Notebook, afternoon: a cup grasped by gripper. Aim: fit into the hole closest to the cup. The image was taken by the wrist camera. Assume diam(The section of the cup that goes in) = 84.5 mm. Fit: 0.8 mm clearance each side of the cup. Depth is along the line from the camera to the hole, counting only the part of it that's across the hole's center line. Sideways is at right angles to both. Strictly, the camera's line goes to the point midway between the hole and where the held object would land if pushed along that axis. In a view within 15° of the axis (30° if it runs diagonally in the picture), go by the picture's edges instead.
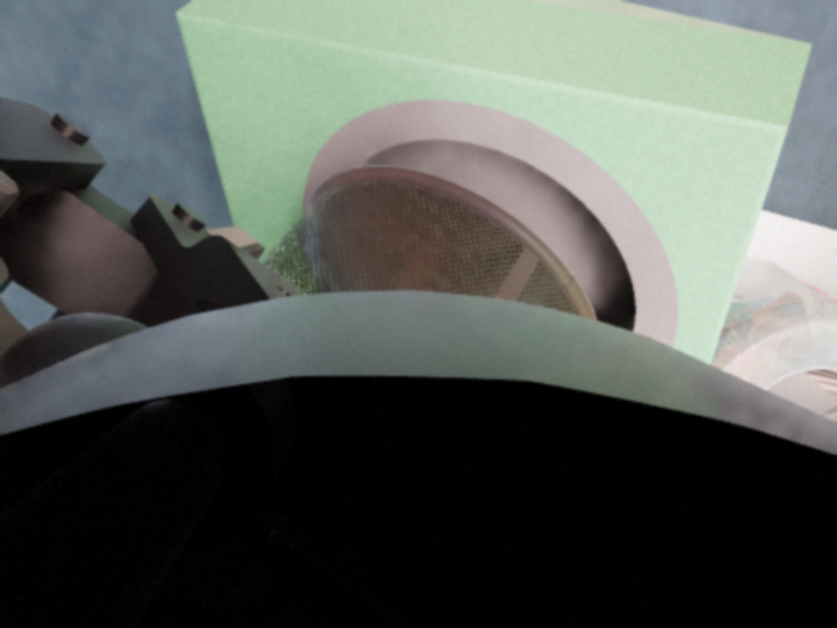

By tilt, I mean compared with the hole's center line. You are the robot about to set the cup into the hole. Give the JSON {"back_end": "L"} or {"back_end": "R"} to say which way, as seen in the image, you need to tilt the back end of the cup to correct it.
{"back_end": "R"}

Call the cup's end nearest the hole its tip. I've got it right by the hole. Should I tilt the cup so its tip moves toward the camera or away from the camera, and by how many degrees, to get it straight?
Tip away from the camera, 7.2°

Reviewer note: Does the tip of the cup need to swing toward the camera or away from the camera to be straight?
The tip needs to swing 7.2° away from the camera.

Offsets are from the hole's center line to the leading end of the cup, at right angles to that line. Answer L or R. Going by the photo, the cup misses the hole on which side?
L

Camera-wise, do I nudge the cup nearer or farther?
farther

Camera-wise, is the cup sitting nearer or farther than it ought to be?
nearer

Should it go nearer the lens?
No
